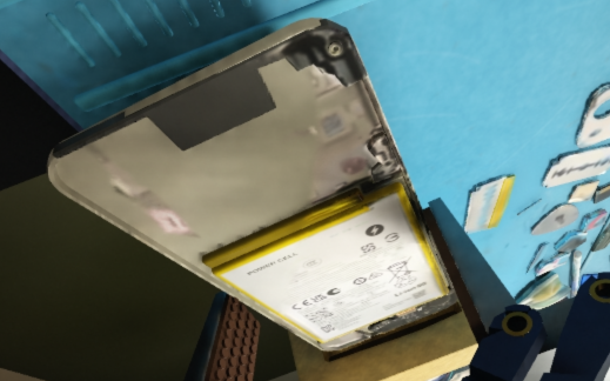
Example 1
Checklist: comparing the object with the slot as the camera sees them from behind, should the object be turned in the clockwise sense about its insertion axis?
No
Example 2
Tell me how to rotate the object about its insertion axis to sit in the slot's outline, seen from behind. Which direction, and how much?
Counterclockwise, 2.9 degrees
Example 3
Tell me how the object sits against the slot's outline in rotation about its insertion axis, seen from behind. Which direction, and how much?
Clockwise, 2.9 degrees
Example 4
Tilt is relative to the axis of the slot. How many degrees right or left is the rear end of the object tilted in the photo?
10.0° left.
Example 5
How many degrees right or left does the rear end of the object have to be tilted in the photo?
10.0° right.
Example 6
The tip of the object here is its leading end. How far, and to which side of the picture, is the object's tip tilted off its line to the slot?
10.0° to the right
